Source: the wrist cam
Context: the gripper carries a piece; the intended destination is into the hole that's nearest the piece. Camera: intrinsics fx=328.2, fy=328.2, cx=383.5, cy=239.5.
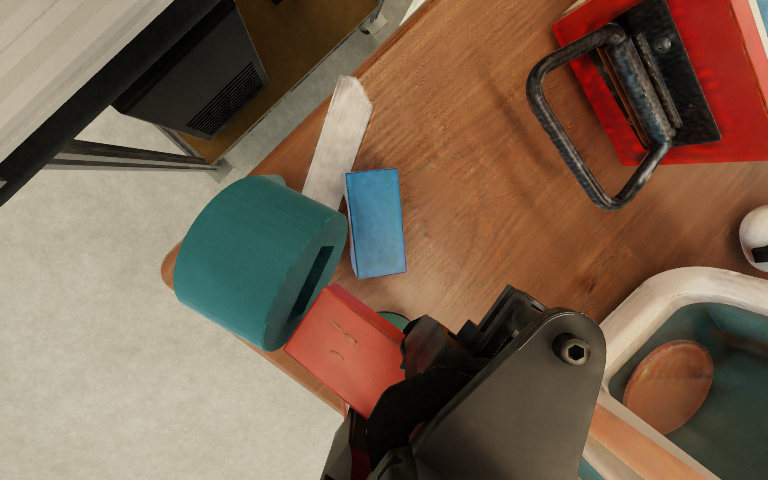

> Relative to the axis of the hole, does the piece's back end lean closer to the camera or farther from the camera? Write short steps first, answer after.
If it were straight, the piece would be seen about 78° from end-on
It's seen about 76° from end-on
Its back end leans 78 - 76 = 2° closer to the camera, so its leading end points farther from the camera
So: Closer
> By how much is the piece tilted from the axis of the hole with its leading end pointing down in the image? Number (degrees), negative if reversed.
-9
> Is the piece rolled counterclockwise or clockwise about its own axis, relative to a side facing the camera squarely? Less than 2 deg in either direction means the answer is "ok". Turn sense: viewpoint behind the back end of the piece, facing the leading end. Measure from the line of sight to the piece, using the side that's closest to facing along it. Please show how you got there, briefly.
Across its leading end, its midline runs from [290, 345] to [330, 284]
Square to the camera, that would run from [285, 346] to [334, 285]
So it's rolled about 22° counterclockwise
So: Counterclockwise
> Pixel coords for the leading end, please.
[310, 314]
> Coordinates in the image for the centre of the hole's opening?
[311, 282]
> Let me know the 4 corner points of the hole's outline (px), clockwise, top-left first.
[321, 246], [334, 245], [303, 313], [285, 323]
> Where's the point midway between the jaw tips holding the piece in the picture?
[399, 375]
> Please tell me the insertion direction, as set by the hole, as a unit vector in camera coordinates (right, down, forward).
[-0.89, -0.43, 0.13]
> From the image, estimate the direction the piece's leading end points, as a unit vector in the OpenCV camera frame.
[-0.81, -0.55, 0.20]
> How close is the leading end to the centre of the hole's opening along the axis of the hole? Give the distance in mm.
5.4 mm
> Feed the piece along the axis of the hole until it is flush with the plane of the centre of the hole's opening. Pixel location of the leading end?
[298, 308]
